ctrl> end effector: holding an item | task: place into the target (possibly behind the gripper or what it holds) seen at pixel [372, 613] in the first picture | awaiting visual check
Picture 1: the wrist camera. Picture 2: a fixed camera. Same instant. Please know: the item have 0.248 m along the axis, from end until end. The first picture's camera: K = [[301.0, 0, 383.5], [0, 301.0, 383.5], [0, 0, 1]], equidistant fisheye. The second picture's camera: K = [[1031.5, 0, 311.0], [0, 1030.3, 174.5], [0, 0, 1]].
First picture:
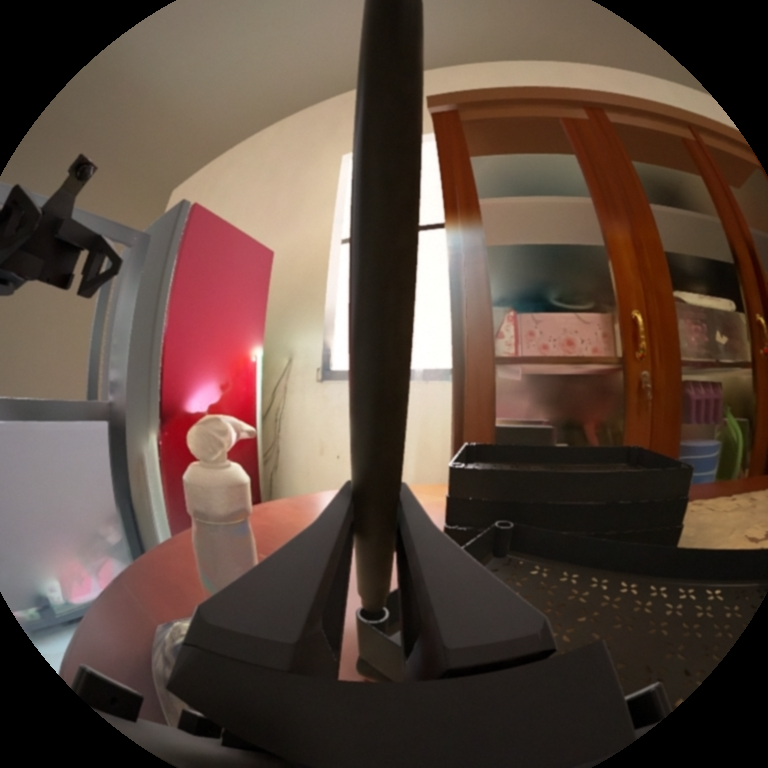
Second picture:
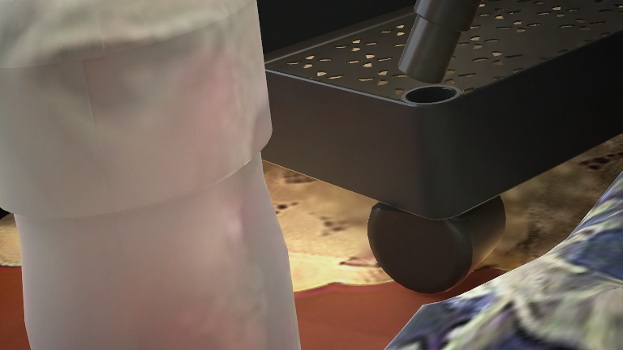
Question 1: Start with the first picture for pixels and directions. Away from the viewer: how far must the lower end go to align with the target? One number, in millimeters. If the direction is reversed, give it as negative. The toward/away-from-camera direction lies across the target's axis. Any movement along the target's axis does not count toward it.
-2.7

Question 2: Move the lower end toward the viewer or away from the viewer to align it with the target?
toward

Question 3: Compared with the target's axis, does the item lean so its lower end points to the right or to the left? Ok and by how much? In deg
0 degrees

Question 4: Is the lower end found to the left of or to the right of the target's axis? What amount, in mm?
0.2 mm right

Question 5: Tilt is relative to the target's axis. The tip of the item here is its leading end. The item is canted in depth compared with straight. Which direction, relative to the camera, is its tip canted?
Away from the camera

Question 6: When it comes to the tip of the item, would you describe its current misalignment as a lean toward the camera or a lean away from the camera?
Away
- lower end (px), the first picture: [373, 602]
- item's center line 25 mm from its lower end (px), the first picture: [373, 582]
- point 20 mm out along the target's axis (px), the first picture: [373, 586]
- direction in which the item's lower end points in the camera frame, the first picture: [-0.03, 0.91, 0.40]
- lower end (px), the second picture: [419, 74]
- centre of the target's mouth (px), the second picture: [430, 94]
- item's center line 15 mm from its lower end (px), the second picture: [438, 26]
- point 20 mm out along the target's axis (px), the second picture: [424, 27]
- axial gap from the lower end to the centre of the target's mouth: 6.3 mm
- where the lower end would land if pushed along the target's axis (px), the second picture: [421, 95]
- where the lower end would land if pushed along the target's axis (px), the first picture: [373, 610]
